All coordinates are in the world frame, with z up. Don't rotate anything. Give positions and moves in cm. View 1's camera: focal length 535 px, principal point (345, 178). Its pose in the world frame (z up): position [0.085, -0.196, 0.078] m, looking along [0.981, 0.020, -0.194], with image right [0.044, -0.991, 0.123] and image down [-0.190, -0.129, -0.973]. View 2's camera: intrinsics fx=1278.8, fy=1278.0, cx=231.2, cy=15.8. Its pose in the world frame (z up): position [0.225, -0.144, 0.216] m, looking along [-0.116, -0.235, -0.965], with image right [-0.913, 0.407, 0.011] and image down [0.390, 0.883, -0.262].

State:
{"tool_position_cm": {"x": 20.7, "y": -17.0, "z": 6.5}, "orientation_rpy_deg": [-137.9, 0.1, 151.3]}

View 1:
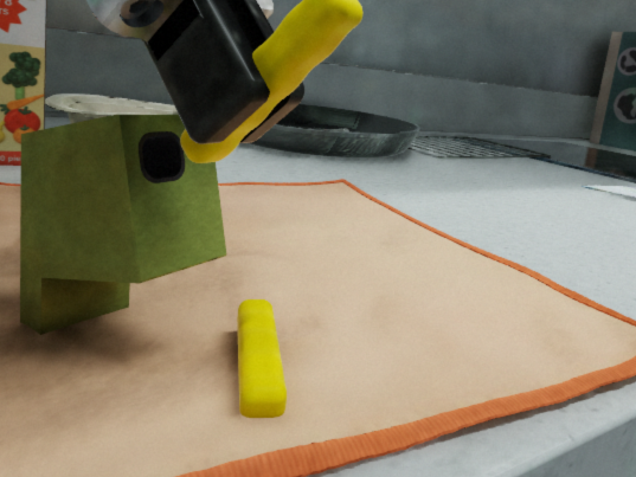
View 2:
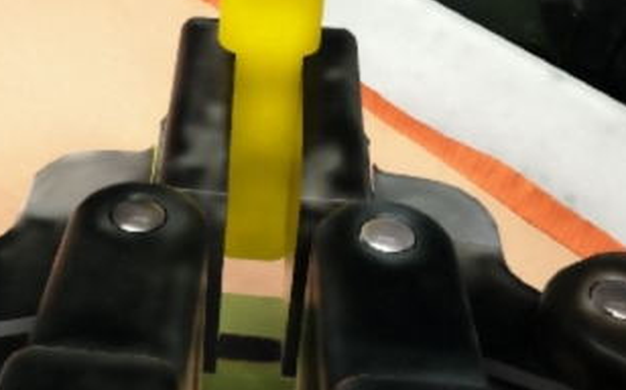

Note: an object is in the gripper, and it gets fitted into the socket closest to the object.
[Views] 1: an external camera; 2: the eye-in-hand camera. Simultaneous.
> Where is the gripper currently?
{"x": 20.7, "y": -17.0, "z": 6.5}
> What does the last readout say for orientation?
[-137.9, 0.1, 151.3]
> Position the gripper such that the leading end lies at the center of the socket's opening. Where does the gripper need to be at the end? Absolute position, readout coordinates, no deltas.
{"x": 21.3, "y": -15.9, "z": 6.2}
